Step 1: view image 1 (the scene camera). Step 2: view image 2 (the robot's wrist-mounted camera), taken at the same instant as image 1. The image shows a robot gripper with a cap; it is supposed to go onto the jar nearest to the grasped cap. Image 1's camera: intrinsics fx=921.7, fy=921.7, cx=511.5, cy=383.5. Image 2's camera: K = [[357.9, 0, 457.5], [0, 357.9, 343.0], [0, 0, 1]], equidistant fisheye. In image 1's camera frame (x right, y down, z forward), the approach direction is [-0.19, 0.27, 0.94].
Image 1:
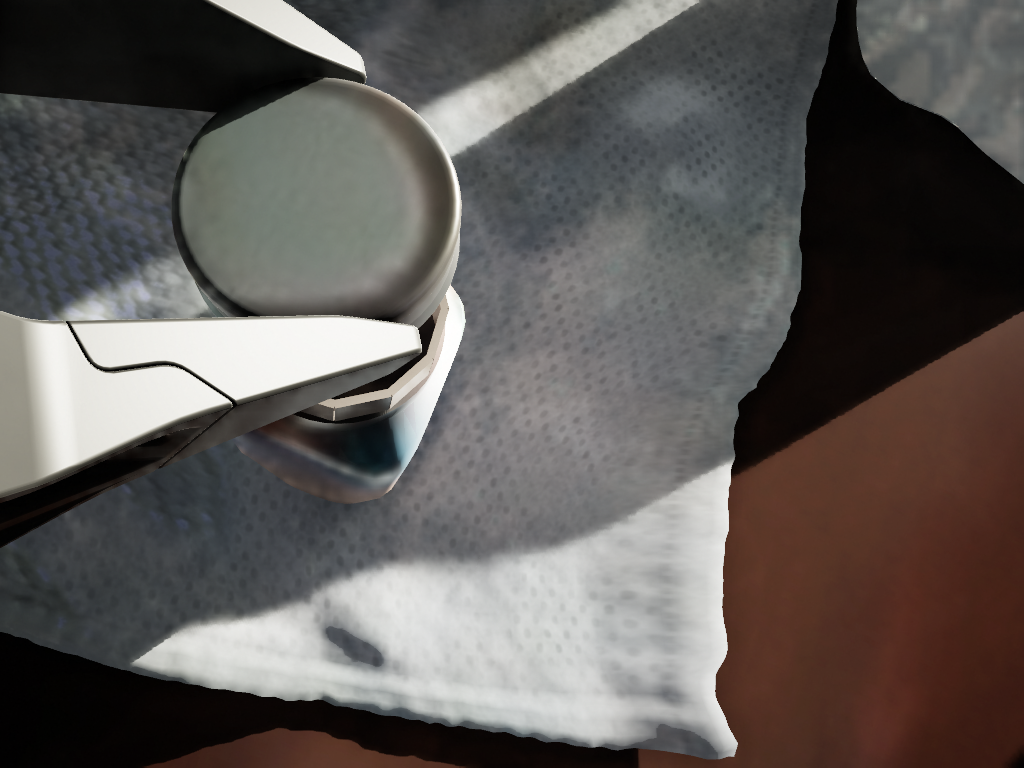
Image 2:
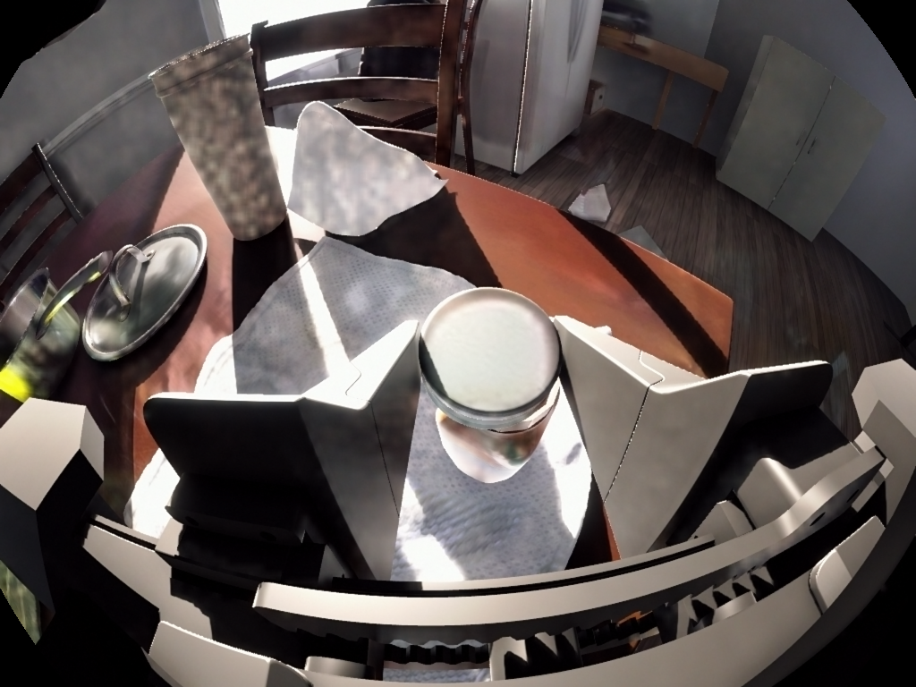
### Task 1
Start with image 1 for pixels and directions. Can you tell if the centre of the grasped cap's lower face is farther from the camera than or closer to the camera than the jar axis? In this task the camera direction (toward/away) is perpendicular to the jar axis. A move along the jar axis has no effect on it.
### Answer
Farther
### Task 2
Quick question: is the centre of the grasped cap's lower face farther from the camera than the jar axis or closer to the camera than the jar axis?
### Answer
Farther
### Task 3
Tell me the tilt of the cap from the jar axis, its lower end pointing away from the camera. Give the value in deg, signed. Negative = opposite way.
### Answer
0
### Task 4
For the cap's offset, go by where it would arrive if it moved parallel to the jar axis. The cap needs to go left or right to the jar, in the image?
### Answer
Right
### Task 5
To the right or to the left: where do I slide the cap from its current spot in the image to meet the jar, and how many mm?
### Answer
To the right, 2.3 mm
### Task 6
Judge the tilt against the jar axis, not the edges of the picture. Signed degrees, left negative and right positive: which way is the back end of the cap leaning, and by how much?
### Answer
-5°
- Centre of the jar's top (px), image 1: [340, 301]
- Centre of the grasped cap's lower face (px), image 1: [326, 237]
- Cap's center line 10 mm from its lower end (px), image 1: [320, 208]
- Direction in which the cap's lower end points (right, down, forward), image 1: [-0.10, 0.27, 0.96]
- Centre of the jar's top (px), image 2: [509, 373]
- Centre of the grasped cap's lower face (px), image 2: [488, 364]
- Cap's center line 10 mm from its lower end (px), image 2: [490, 349]
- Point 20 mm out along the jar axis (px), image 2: [518, 340]
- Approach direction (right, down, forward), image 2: [-0.01, 0.54, 0.84]
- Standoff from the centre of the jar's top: 8.3 mm
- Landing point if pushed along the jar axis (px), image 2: [486, 376]
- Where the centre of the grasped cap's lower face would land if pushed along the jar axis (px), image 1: [326, 258]
